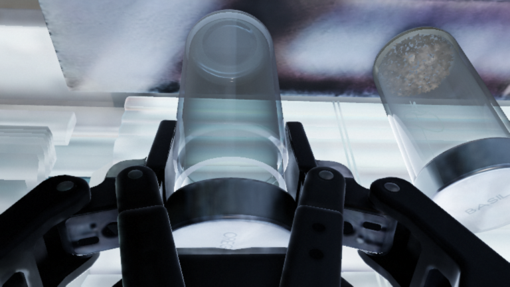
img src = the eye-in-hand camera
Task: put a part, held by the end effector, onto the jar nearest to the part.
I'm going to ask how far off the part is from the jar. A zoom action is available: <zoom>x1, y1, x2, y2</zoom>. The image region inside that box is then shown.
<zoom>90, 30, 330, 270</zoom>
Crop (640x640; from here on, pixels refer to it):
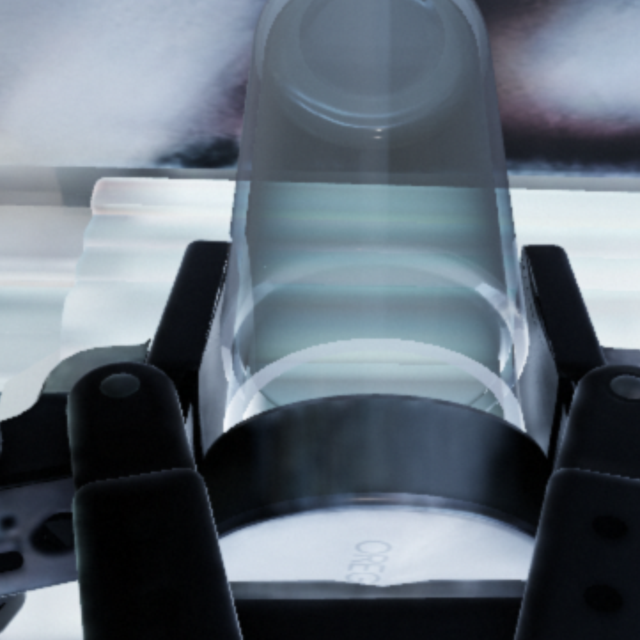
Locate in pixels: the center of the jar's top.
(374, 435)
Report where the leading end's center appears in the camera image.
(376, 477)
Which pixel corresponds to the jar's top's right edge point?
(523, 434)
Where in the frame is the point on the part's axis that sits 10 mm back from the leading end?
(375, 551)
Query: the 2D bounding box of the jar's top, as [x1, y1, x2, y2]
[224, 337, 524, 516]
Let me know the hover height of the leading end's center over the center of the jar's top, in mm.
4.0
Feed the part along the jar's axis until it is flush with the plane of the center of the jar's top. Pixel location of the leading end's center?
(376, 451)
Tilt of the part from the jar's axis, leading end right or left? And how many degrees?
0.9° right
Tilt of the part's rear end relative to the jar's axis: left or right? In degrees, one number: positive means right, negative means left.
-0.9
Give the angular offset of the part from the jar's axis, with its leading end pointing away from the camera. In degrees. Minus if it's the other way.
-8.8
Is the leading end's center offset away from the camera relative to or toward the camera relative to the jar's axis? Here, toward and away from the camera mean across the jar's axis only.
away
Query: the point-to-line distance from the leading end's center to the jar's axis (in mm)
3.5
